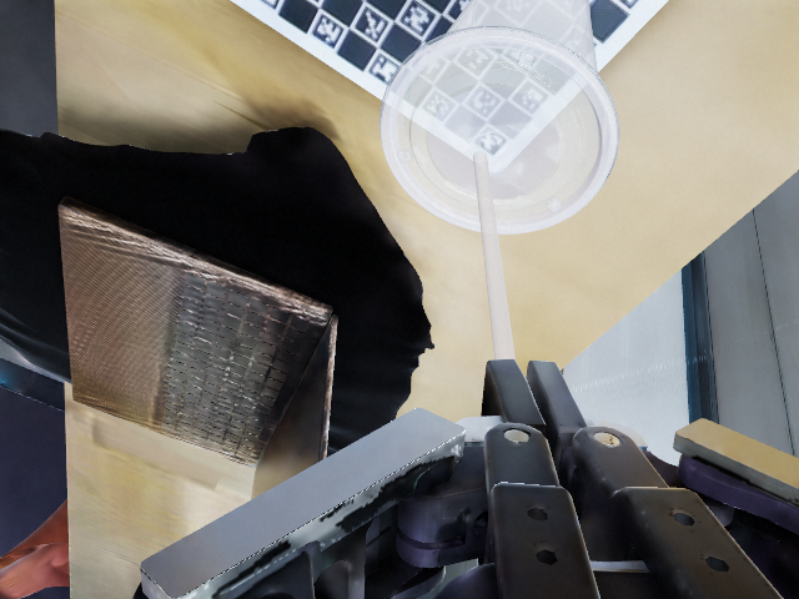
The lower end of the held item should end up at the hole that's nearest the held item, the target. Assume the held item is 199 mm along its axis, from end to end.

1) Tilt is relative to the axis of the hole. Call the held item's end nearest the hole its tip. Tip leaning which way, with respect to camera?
Away from the camera.

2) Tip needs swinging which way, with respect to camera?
Toward the camera.

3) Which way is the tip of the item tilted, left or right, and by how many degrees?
Left, 11 degrees

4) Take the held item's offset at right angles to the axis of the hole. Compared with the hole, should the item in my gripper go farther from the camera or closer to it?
It should go closer to the camera.

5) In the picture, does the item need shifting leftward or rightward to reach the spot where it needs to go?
It needs shifting rightward.
